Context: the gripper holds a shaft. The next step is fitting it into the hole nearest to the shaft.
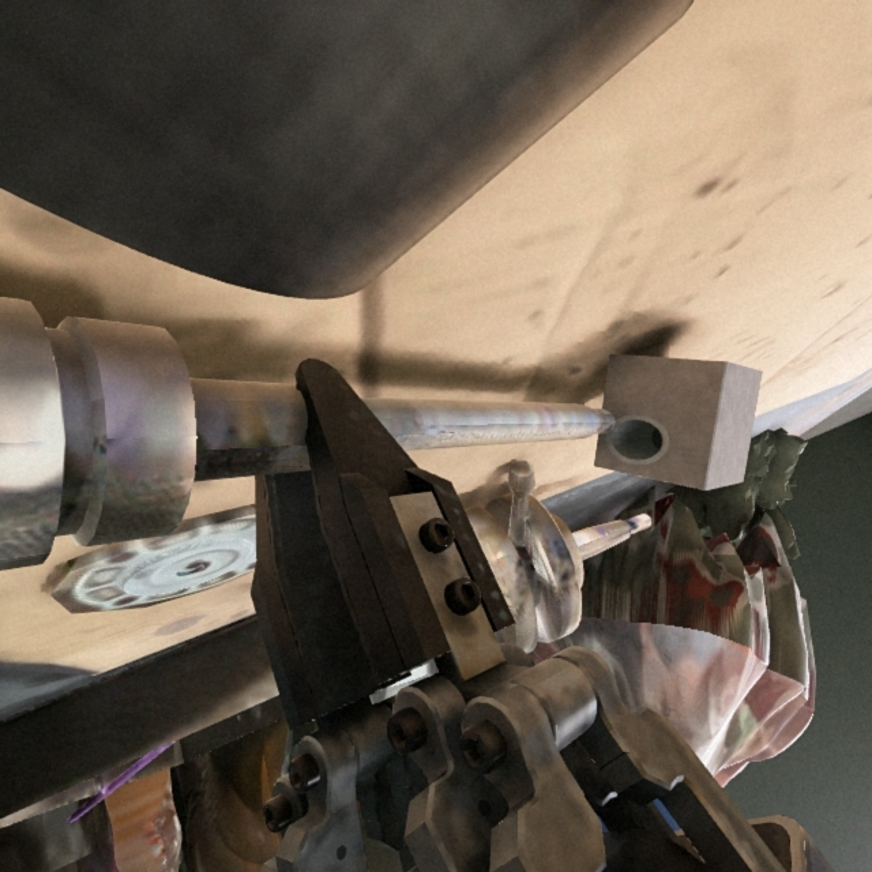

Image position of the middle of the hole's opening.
(636, 439)

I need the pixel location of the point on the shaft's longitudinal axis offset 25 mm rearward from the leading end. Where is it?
(563, 422)

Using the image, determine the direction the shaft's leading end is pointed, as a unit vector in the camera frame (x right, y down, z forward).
[0.68, -0.03, 0.74]

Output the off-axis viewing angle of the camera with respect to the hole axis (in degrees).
24

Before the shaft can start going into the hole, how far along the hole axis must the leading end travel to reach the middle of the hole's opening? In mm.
3.6 mm

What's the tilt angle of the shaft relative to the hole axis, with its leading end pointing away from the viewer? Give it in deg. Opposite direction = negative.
1

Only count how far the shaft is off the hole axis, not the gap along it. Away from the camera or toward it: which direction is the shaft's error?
Away from the camera.

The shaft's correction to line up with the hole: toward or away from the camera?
Toward

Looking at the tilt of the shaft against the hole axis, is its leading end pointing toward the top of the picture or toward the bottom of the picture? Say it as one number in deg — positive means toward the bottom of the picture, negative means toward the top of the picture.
-1
